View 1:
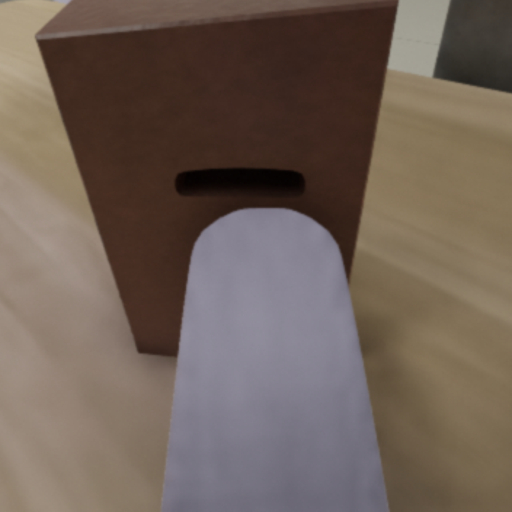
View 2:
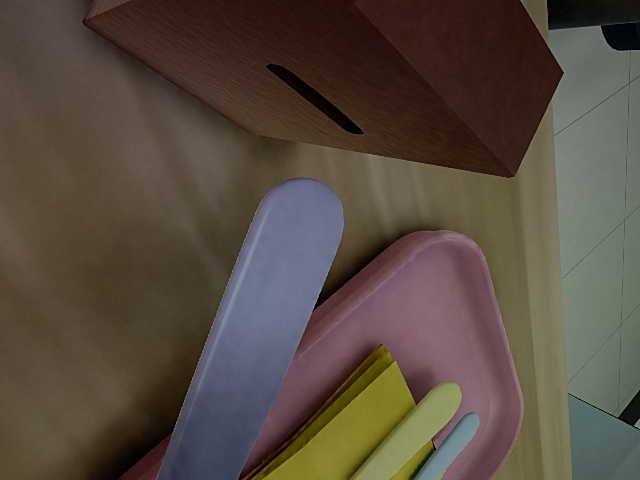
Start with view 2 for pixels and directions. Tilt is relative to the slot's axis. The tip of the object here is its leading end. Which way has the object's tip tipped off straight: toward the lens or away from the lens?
Away from the lens, by 3°.
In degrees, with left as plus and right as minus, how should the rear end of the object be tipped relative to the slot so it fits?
+3°
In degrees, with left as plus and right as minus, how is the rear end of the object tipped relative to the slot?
-3°
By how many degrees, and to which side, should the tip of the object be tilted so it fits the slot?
3° to the right
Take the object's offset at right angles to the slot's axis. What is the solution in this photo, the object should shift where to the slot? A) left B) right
A
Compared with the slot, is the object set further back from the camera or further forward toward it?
Further forward
